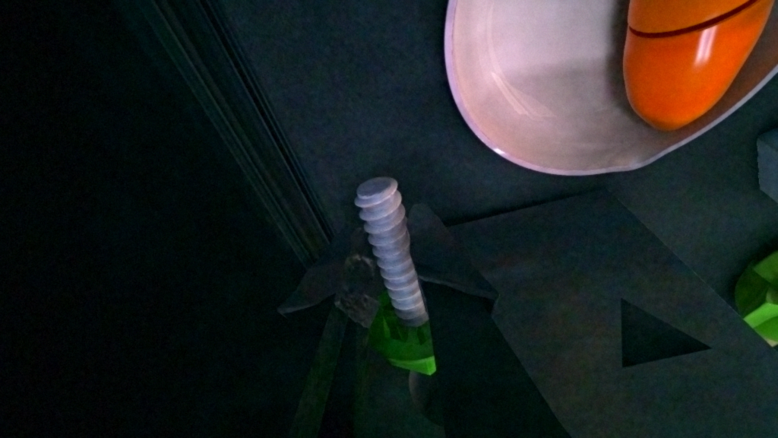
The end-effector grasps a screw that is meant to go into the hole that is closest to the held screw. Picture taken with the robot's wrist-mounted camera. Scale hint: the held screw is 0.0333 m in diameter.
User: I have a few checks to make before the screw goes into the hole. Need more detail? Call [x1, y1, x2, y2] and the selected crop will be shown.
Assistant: [350, 88, 700, 438]
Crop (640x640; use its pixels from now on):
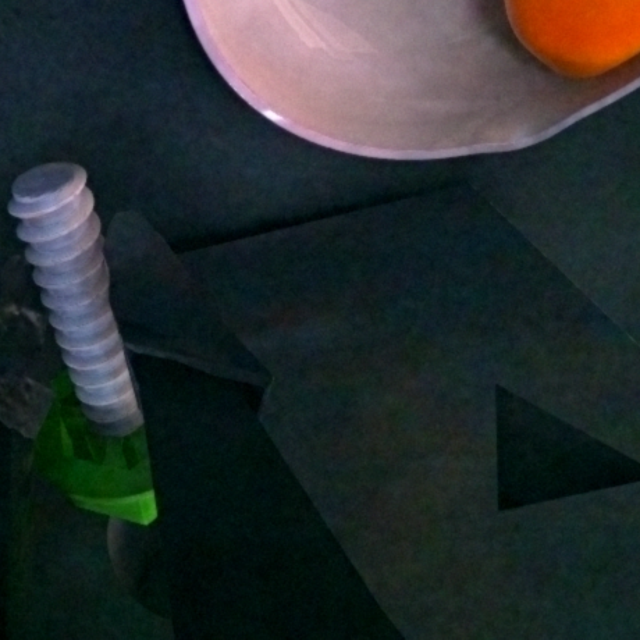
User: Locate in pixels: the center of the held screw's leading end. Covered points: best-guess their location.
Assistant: [134, 460]
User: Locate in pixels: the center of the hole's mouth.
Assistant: [191, 530]
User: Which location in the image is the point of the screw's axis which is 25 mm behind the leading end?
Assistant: [102, 362]
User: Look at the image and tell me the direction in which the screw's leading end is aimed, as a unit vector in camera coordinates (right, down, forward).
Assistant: [0.26, 0.81, 0.52]
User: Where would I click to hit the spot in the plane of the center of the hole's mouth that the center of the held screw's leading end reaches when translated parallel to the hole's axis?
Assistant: [156, 529]
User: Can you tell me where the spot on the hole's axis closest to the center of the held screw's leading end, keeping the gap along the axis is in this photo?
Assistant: [175, 460]
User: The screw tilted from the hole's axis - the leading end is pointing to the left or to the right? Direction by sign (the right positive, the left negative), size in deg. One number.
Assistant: 1
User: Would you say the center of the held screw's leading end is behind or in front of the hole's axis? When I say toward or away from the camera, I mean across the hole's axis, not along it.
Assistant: behind
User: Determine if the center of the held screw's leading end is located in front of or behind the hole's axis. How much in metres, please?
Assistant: 0.0021 m behind
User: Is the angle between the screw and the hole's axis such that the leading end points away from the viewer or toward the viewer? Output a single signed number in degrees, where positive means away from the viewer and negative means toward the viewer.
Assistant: -7
